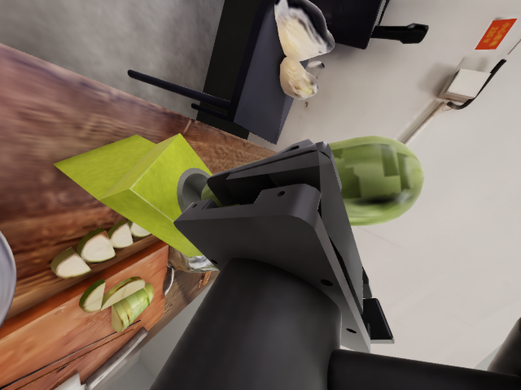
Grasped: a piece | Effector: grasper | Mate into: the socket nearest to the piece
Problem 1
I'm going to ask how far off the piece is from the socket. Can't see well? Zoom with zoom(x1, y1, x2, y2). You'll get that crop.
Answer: zoom(130, 10, 420, 300)
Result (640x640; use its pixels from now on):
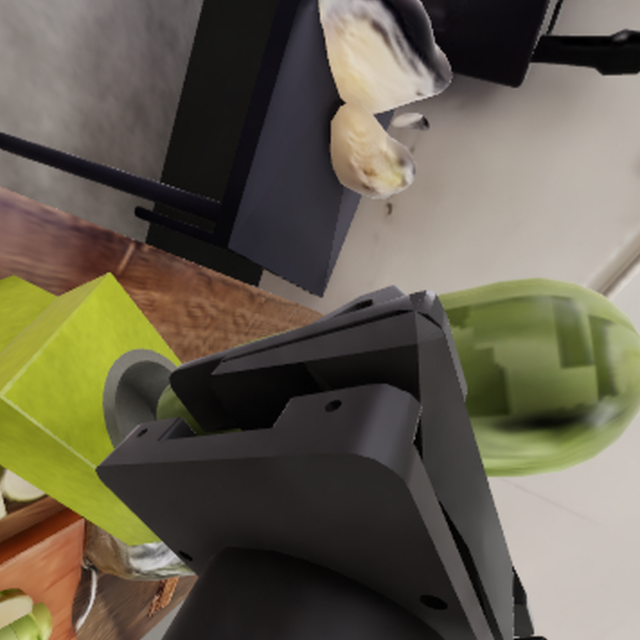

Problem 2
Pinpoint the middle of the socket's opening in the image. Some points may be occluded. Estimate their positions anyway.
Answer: (162, 417)

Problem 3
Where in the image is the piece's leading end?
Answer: (189, 417)

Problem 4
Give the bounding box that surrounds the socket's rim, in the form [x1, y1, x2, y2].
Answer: [115, 360, 197, 476]

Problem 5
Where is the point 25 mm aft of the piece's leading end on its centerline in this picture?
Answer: (221, 413)

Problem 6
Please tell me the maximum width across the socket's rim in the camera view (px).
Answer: 119

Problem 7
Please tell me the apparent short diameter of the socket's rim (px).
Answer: 78

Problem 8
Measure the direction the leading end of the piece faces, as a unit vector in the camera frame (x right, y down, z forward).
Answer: [-0.81, 0.09, 0.58]

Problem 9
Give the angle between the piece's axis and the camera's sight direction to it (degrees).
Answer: 39

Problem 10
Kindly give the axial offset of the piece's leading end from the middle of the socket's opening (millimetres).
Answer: 8.3

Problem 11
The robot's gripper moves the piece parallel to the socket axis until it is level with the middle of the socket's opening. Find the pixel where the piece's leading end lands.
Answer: (177, 420)

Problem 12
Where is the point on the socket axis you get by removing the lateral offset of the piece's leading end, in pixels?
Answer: (174, 414)

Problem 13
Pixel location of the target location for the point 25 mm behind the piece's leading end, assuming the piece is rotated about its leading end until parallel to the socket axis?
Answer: (228, 406)

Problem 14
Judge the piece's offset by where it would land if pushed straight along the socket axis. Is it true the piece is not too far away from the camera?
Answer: No

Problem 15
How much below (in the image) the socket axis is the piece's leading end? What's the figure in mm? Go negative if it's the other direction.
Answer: +3.7

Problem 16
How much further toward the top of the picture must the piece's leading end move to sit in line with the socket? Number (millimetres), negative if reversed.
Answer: +3.7

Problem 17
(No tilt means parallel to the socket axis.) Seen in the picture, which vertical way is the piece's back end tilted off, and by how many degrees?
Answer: Down, 5°

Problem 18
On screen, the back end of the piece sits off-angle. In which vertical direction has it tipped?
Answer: Down

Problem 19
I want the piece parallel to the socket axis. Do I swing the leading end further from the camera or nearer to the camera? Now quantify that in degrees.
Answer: 17 deg nearer

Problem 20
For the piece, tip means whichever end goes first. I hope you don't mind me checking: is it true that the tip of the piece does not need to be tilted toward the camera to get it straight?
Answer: No
